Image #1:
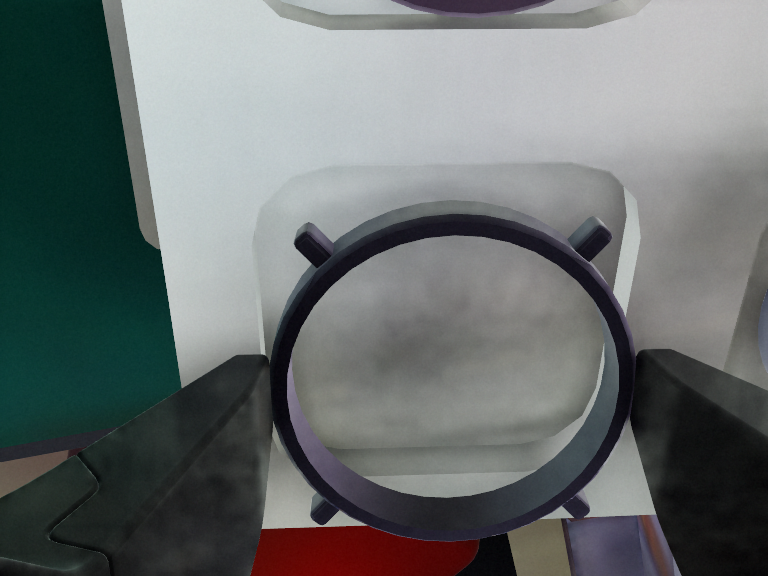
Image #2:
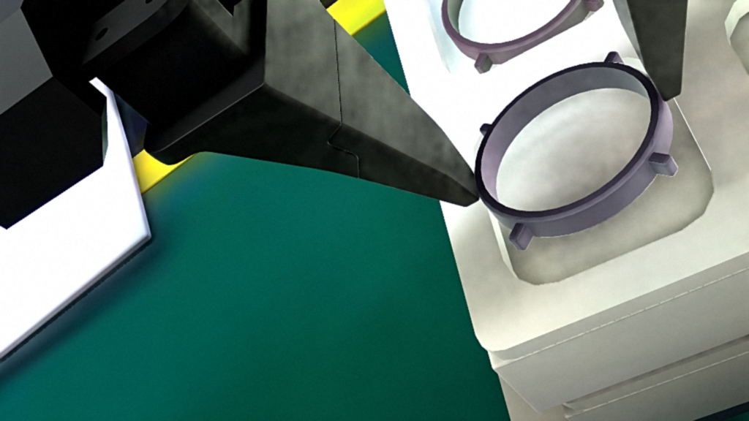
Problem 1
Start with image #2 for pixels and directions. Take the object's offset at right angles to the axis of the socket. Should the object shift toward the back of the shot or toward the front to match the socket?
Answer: Toward the back
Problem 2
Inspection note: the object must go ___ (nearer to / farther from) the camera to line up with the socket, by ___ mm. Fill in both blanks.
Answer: Farther from, 1 mm
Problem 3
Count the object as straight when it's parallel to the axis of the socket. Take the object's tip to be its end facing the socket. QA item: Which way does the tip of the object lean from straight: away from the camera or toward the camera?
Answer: The tip leans 10.8° toward the camera.
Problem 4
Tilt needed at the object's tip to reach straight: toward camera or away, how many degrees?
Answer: Away, 10.8°
